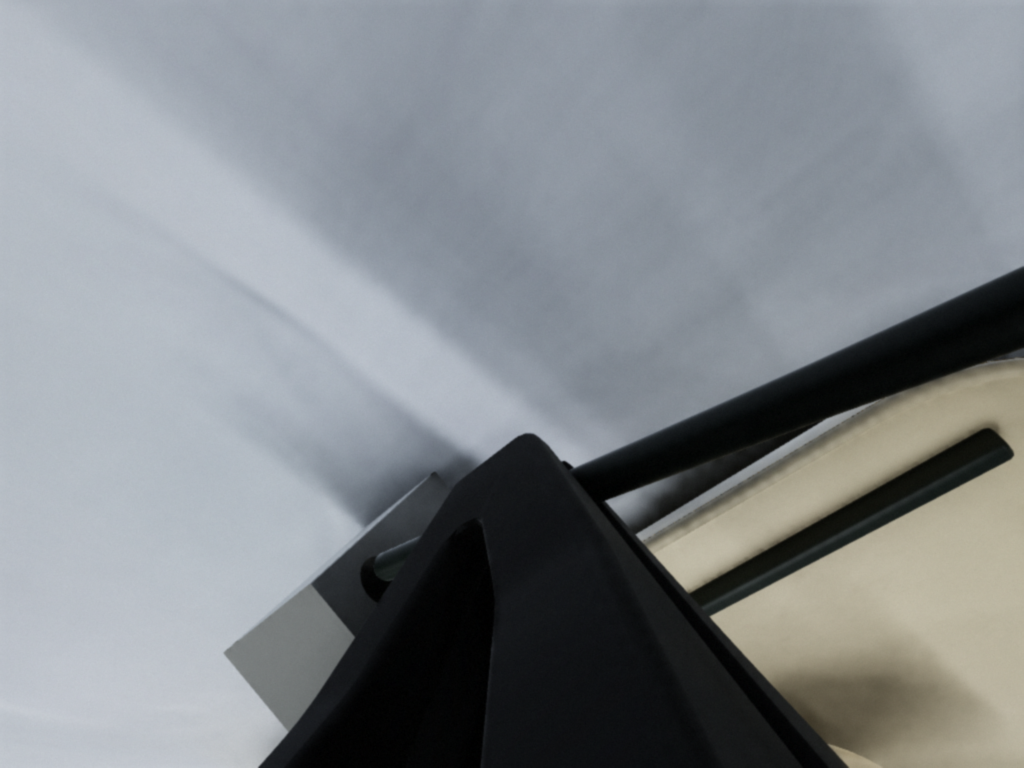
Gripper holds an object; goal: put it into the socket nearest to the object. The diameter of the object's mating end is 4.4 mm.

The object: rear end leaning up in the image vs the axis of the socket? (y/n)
No
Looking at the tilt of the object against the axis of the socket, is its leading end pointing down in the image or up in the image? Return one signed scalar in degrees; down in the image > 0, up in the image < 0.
-9
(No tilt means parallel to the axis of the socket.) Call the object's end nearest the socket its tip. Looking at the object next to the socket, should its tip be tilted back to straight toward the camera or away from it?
Its tip should be tilted back toward the camera.
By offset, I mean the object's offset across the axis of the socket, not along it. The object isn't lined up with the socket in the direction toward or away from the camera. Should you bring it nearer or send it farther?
Farther
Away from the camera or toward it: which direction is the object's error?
Toward the camera.
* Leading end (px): (382, 567)
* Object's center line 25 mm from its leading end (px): (488, 525)
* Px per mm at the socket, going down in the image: 6.1
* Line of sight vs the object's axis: 35 degrees
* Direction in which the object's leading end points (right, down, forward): [-0.68, 0.41, 0.60]
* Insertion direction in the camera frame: [-0.70, 0.58, 0.42]
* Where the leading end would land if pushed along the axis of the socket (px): (364, 581)
